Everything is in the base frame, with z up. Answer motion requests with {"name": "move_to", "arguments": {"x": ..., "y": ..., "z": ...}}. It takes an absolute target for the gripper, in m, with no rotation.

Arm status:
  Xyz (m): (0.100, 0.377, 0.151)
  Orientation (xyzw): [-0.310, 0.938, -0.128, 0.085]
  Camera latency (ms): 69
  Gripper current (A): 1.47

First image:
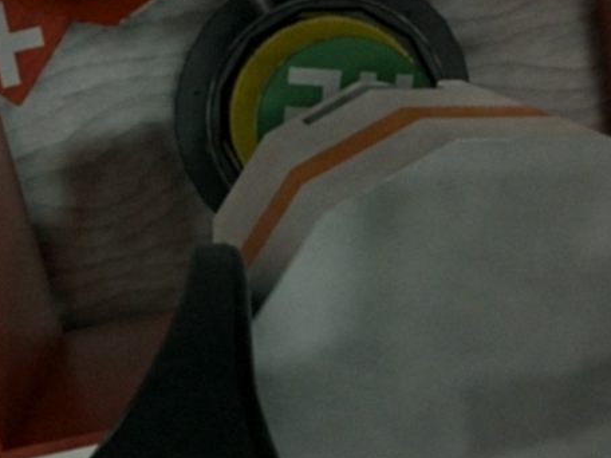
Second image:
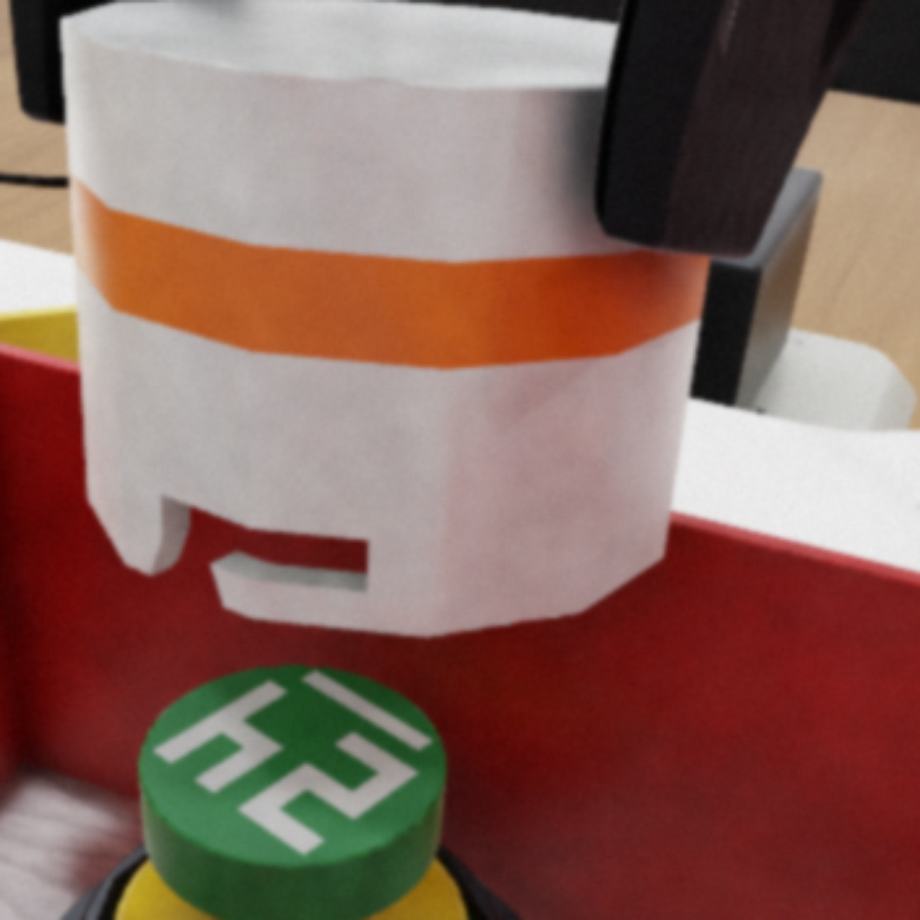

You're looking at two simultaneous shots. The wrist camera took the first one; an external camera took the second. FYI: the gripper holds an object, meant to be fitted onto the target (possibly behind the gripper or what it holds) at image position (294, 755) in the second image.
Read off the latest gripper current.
1.47 A

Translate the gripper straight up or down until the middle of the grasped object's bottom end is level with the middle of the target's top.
{"name": "move_to", "arguments": {"x": 0.100, "y": 0.377, "z": 0.131}}
